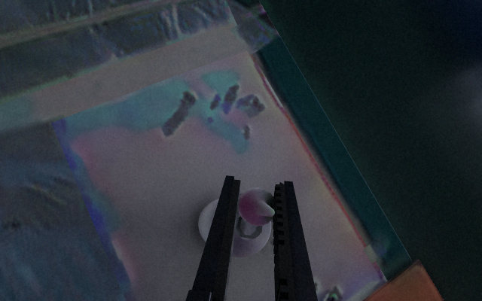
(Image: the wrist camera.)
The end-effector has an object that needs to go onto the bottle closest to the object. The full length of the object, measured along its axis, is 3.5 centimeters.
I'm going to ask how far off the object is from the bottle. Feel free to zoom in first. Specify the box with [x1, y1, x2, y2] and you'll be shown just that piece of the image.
[210, 150, 320, 260]
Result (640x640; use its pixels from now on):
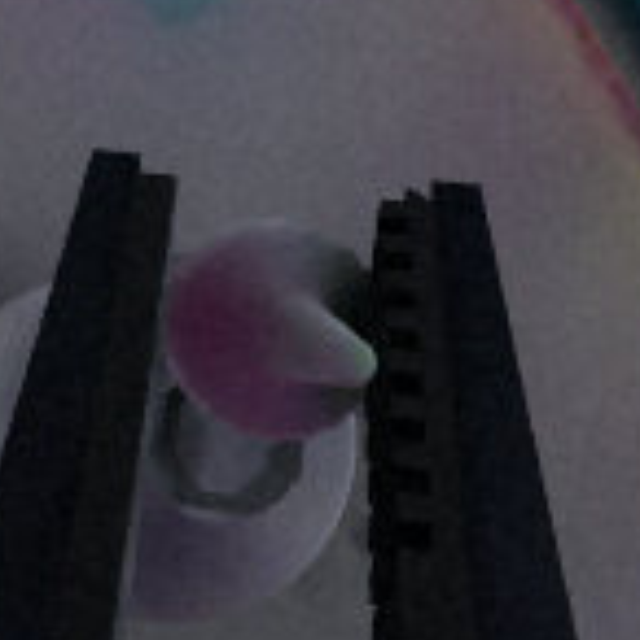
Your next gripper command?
Tilt the object's rear end 5° right and 8° up in the image, pivoting on its leading end. Shift the object 1.5 mm left and 8.9 mm down in the image. Then guide it straight on.
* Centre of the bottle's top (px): [233, 435]
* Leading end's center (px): [258, 321]
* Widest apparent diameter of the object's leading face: 210 px
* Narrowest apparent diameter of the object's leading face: 201 px
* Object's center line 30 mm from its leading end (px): [330, 353]
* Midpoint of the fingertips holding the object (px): [278, 241]
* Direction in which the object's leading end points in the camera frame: [-0.10, 0.14, 0.99]
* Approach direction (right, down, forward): [-0.18, 0.26, 0.95]
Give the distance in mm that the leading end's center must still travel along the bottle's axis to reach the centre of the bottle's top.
Can't tell exactly from nearly end-on: probably 0 to 13 mm. A look from the side would help.
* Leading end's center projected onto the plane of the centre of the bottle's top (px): [250, 324]
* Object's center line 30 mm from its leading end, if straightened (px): [367, 287]
